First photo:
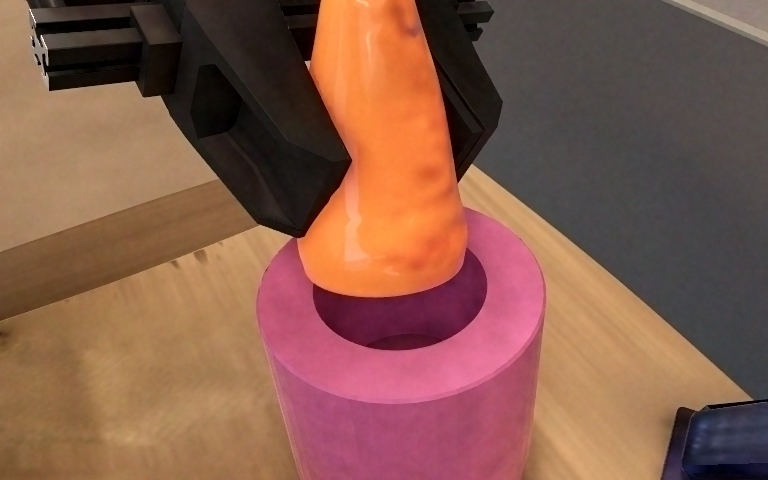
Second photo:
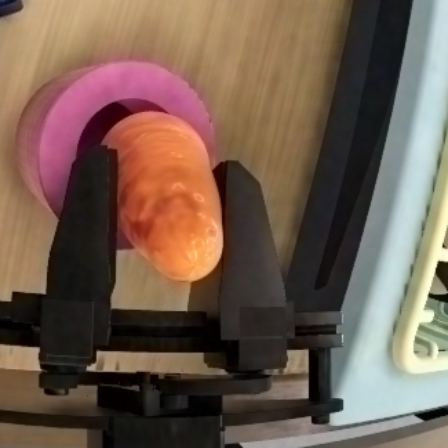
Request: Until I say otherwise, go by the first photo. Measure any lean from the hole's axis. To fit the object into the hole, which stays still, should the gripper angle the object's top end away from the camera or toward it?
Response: Angle the top end 18.9 degrees toward the camera.
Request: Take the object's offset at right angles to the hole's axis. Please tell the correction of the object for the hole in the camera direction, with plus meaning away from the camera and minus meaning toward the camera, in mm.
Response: +1 mm
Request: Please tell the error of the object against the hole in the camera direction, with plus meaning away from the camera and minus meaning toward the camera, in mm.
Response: -1 mm
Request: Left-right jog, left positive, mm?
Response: -3 mm
